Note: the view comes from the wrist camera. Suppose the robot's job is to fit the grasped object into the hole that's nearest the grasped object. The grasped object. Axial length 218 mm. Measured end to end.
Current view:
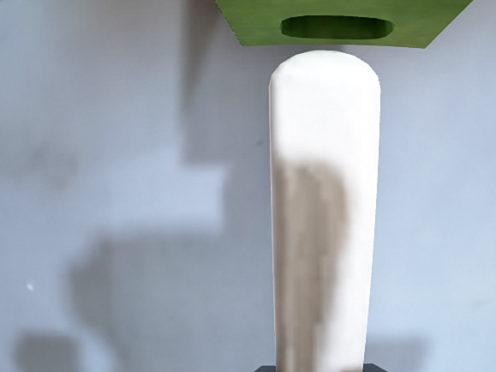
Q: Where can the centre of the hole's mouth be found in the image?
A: (336, 28)

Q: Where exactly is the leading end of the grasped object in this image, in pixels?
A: (324, 50)

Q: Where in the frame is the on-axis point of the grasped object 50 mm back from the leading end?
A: (320, 300)

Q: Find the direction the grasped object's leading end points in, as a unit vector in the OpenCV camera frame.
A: [-0.01, -0.91, -0.42]

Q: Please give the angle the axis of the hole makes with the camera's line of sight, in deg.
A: 72°

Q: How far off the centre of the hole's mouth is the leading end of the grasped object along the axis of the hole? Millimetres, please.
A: 4.6 mm

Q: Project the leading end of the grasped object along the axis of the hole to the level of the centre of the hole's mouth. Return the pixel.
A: (324, 27)

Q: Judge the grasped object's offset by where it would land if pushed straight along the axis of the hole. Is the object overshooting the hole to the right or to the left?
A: left

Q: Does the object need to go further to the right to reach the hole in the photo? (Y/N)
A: Y

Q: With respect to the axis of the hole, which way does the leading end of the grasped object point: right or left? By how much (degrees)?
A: right, 1°

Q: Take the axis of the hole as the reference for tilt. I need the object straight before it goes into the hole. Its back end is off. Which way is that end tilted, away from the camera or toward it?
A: Away from the camera.

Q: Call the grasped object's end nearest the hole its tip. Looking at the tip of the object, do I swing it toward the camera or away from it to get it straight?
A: Away

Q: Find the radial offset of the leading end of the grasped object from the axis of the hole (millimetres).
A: 2.4 mm
